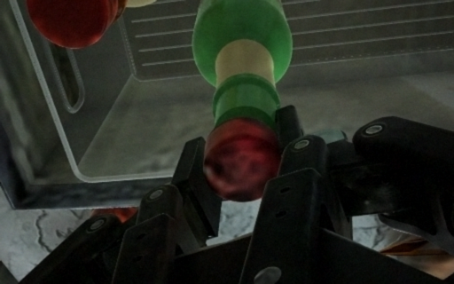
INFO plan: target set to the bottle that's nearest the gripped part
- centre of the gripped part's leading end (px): (242, 150)
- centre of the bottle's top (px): (245, 134)
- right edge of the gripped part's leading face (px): (279, 150)
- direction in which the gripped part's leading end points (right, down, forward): [-0.02, -0.49, 0.87]
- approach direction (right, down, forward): [0.06, -0.53, 0.85]
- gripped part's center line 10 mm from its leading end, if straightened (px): (241, 167)
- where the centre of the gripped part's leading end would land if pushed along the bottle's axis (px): (242, 138)
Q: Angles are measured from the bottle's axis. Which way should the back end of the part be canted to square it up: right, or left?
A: It should be canted left.
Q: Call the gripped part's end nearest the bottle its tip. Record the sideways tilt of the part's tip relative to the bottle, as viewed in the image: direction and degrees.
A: Left, 4°
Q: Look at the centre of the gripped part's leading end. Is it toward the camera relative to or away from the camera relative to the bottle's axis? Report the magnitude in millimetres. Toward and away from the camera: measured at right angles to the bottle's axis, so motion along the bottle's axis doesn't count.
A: away, 1.8 mm
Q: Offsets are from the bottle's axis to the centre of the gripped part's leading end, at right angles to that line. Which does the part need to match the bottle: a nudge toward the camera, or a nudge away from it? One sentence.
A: It needs a nudge toward the camera.
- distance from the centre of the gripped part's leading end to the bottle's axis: 2.0 mm
